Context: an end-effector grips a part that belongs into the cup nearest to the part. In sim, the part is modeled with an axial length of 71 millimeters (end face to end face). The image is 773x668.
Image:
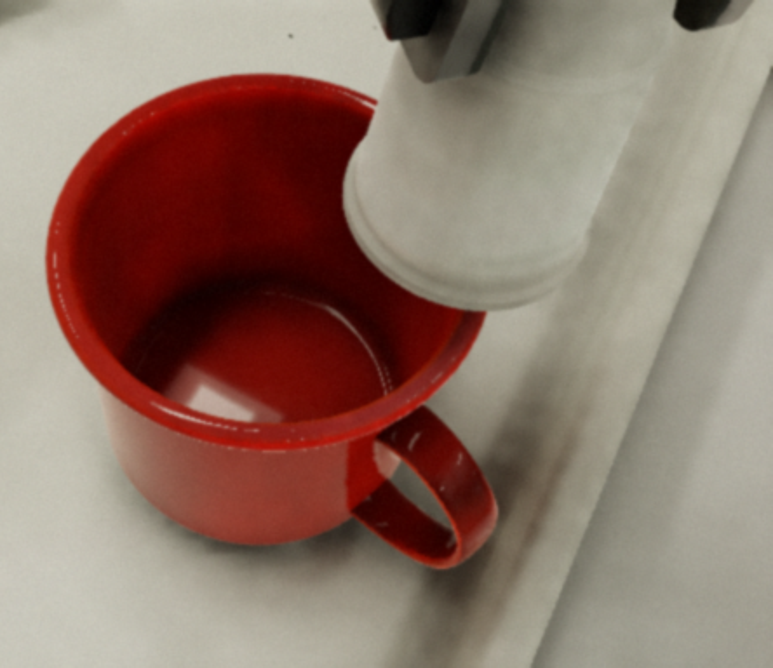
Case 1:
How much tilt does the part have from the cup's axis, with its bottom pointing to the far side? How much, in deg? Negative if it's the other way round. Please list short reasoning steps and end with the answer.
If it were straight, the part would be seen about 38° from end-on
It's seen about 42° from end-on
Its rear end leans 42 - 38 = 4° to the far side, so its bottom points to the near side
Answer: -4
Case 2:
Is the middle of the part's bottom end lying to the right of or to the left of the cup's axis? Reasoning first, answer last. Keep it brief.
Bottom at (465, 208), cup at (272, 238)
Gap along the axis ≈ 26.2 mm
Pushed straight in, it lands at (437, 282)
Its miss has a component of 171.6 px right
Scale that way ≈ 4.9 px/mm
Offset = 171.6 / 4.9 = 35.0 mm
Answer: right
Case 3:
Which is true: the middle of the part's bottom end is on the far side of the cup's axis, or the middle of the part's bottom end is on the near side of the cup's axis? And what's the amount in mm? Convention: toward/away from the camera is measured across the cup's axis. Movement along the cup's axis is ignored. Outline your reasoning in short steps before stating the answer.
Bottom at (465, 208), cup at (272, 238)
Gap along the axis ≈ 26.2 mm
Pushed straight in, it lands at (437, 282)
Its miss has a component of 6.0 px to the near side
Scale that way ≈ 4.1 px/mm
Offset = 6.0 / 4.1 = 1.5 mm
Answer: near side, 1.5 mm
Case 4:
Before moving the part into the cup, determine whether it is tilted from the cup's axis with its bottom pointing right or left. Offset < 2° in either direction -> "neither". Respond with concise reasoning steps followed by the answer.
Bottom at (465, 208)
30 mm back along its center line: (511, 89)
If it were straight, that would be at (506, 97)
The difference has a component of 4.0 px right
At about 6.33 px/mm, that's 4.0 / 6.33 = 0.6 mm
Its rear end leans asin(0.6 / 30) = 1° that way, so its bottom points left
Answer: neither
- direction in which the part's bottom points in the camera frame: [-0.13, 0.53, 0.84]
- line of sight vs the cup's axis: 34°
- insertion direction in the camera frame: [-0.10, 0.48, 0.87]
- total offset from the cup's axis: 35.1 mm
